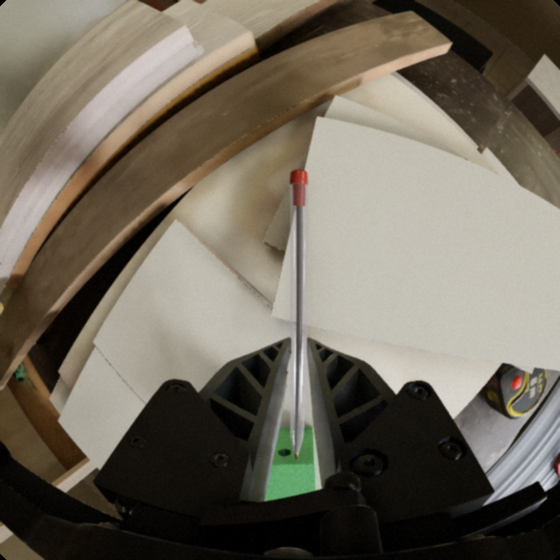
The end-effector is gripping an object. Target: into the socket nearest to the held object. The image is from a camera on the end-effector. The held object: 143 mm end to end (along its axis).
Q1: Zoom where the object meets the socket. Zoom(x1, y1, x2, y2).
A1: zoom(240, 400, 340, 500)
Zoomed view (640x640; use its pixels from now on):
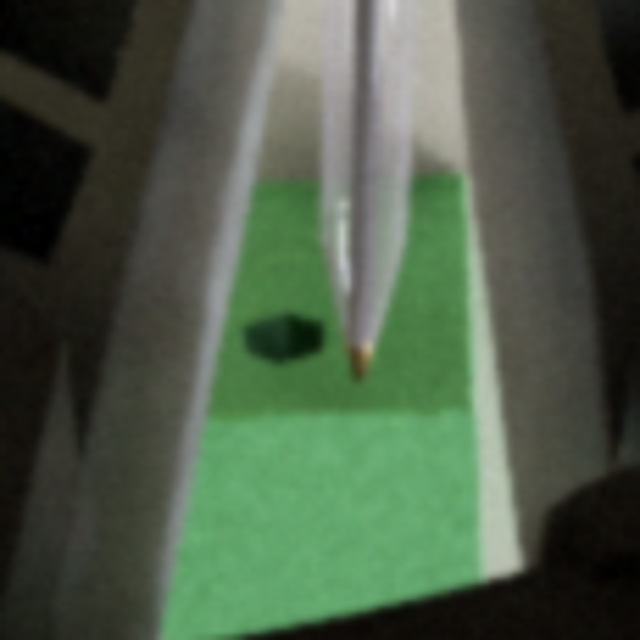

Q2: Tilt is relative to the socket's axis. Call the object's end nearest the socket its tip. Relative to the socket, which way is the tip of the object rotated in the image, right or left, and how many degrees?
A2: Left, 4 degrees

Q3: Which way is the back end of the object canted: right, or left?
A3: It's canted right.

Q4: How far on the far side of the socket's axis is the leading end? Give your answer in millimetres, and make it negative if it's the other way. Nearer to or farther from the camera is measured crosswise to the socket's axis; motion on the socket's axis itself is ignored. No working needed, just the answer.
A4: -8.8

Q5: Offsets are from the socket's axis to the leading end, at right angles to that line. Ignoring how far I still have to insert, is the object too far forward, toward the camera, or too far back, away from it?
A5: It's too far forward.

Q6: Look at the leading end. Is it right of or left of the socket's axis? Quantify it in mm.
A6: 6.3 mm right

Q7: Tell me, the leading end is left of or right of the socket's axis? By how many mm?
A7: 6.3 mm right

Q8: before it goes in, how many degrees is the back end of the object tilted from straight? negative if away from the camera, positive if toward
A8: +12°

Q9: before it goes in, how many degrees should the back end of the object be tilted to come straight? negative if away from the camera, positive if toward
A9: -12°
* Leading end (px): (358, 381)
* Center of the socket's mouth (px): (283, 337)
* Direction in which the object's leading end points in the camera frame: [0.01, 0.98, 0.19]
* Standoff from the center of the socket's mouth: 0.6 mm
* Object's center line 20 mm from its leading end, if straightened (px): (344, 195)
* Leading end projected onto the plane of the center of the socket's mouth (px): (359, 386)
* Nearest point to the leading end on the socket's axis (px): (282, 332)
